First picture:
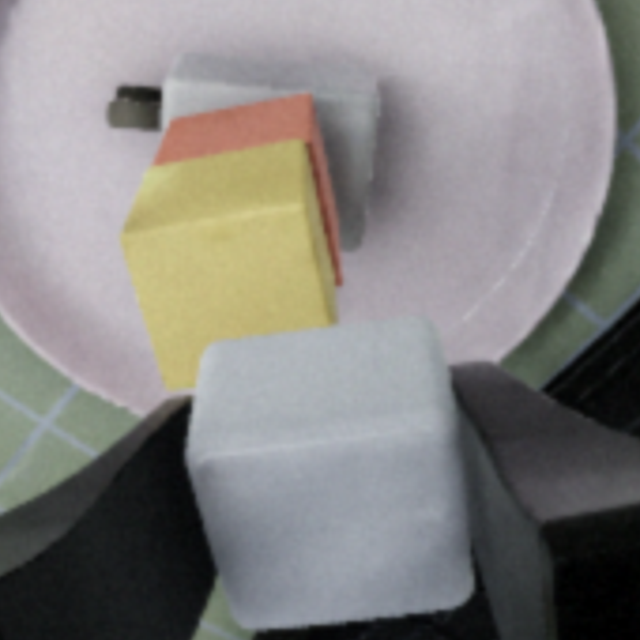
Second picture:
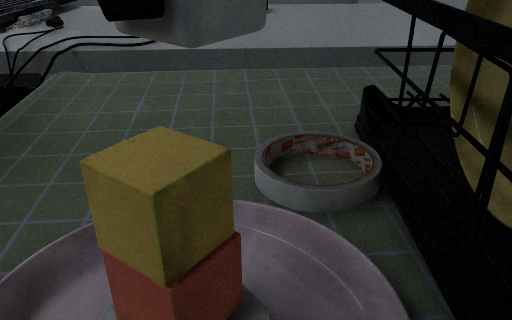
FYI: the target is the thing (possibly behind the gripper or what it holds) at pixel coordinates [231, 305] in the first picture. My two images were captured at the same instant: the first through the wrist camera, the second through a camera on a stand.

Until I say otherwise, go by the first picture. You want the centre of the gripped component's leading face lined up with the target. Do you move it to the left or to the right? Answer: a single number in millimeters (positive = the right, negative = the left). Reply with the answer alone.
-17
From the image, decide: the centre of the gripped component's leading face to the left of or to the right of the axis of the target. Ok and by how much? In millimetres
Right, 17 mm
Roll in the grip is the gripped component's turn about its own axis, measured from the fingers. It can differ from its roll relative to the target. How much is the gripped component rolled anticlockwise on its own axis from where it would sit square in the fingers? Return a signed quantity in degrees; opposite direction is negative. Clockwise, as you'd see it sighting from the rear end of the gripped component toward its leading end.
-1
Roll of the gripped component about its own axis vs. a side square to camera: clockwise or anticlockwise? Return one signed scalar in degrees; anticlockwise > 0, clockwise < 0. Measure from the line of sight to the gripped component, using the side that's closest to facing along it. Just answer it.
6
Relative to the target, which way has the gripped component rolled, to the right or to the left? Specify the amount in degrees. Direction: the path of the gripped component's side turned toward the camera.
Right, 3 degrees
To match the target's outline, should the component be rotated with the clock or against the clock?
against
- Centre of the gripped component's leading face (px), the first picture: [333, 417]
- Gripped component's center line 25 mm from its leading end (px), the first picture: [338, 533]
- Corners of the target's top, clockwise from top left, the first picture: [115, 236], [305, 202], [342, 367], [165, 395]
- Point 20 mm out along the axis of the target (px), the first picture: [223, 365]
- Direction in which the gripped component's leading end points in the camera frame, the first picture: [-0.03, -0.36, 0.93]
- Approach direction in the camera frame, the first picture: [-0.03, -0.35, 0.94]
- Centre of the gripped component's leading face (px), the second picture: [192, 32]
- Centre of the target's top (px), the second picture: [156, 153]
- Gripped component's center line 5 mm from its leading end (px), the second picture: [191, 15]
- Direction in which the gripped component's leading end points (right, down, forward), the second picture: [0.00, 0.88, 0.48]
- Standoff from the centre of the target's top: 35 mm
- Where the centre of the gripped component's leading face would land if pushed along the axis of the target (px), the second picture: [200, 137]
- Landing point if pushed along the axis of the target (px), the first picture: [327, 303]
